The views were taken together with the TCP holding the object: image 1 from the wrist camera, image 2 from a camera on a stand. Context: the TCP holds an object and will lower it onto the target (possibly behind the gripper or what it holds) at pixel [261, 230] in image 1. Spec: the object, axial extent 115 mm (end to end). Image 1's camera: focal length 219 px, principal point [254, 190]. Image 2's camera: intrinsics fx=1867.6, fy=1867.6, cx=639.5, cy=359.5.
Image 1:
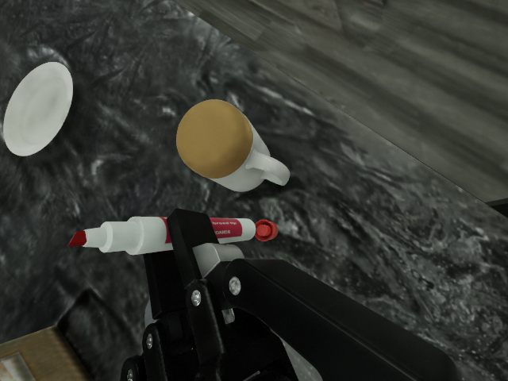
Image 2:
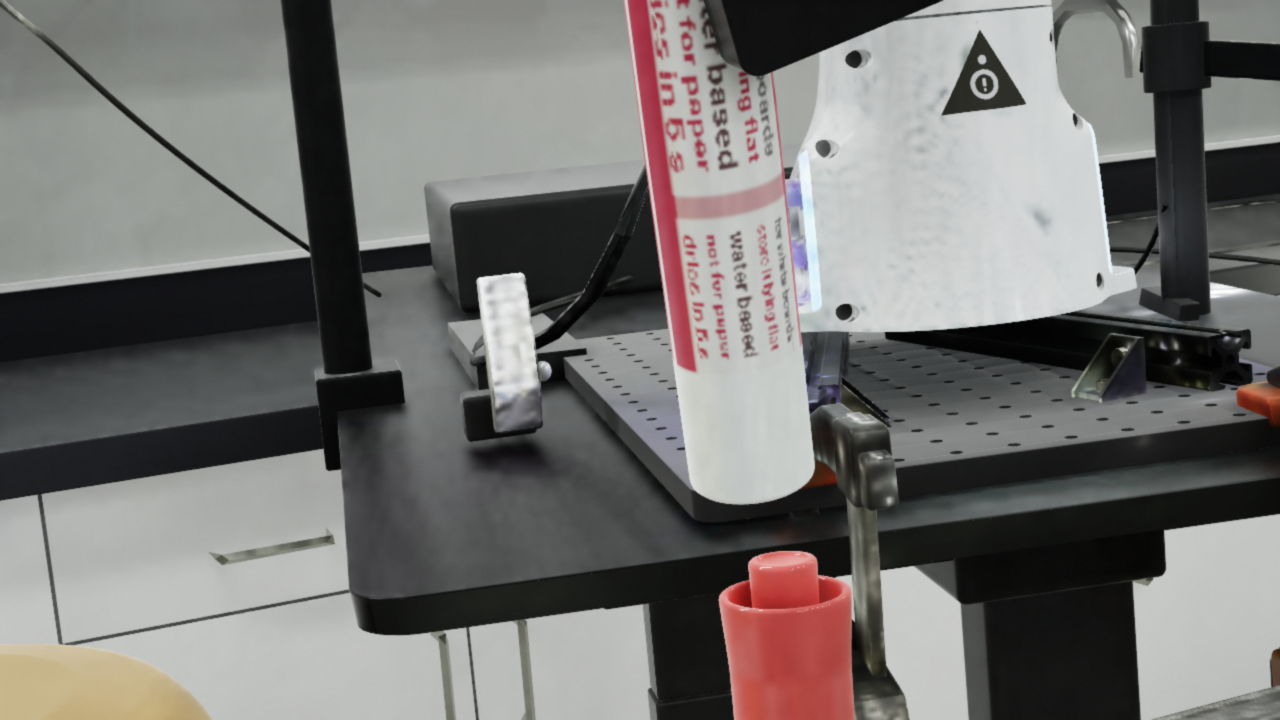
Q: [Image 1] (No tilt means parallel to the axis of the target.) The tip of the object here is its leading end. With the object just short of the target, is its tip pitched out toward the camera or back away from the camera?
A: Out toward the camera

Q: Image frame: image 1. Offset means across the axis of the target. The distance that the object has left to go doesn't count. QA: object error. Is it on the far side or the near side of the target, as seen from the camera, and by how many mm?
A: Far side, 8.4 mm

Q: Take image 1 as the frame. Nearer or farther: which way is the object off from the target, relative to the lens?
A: Farther

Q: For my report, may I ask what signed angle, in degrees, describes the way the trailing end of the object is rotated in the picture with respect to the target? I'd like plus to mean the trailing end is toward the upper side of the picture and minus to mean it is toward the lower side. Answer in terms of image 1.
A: -3°

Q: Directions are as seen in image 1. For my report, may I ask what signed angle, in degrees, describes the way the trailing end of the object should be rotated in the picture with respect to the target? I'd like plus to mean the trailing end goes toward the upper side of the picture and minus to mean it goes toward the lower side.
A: +3°

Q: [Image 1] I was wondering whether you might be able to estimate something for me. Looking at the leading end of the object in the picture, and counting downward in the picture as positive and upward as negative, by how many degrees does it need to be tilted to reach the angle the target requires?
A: +3°
